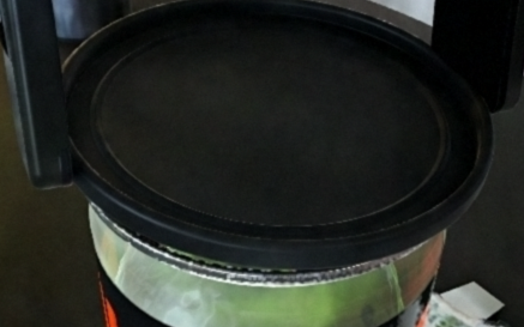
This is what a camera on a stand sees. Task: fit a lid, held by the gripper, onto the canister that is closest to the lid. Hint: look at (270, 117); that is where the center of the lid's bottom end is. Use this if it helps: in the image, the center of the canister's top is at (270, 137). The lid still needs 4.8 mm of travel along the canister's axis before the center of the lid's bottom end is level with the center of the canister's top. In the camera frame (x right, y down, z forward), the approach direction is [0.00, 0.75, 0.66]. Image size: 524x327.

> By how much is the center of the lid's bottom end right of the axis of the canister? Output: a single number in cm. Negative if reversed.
0.0
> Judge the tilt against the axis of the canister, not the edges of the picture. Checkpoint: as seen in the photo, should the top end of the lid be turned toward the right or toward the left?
left
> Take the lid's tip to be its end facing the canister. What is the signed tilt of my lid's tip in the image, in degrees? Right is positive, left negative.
-3°
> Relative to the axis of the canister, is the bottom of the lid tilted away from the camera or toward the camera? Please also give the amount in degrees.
Away, 1°
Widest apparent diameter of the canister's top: 391 px
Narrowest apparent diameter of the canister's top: 232 px
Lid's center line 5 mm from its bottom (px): (272, 95)
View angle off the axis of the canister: 55°
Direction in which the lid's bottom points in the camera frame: [-0.06, 0.74, 0.67]
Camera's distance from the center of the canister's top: 14.8 cm
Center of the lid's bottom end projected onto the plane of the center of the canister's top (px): (269, 138)
